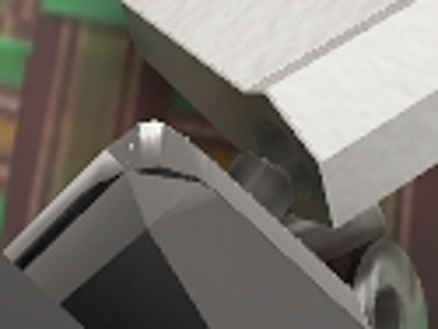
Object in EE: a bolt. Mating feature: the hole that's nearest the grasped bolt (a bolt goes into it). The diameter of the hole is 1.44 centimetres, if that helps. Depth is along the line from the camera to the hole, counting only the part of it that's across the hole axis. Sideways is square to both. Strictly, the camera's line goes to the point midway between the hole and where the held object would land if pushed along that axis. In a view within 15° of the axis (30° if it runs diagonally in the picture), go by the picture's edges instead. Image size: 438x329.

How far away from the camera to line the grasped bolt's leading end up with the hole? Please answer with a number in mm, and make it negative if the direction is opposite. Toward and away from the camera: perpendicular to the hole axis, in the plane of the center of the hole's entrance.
-1.5

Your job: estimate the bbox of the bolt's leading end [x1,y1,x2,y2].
[241, 148, 299, 194]

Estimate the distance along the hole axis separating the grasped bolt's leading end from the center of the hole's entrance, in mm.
2.2 mm

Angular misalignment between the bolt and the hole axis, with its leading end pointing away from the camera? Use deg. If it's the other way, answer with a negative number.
3

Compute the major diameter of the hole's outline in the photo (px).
100 px

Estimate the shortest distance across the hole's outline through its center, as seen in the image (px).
31 px

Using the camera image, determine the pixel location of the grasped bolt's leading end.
[269, 171]

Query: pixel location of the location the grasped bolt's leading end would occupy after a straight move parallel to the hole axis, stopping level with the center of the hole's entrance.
[281, 164]

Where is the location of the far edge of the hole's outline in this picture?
[267, 165]

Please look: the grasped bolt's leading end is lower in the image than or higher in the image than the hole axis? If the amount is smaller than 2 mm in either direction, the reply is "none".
none

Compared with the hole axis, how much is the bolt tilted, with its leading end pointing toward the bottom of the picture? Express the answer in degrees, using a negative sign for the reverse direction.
-21

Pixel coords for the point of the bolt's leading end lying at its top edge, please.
[241, 148]

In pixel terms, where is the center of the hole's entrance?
[280, 157]

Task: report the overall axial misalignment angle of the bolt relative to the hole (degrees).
22°
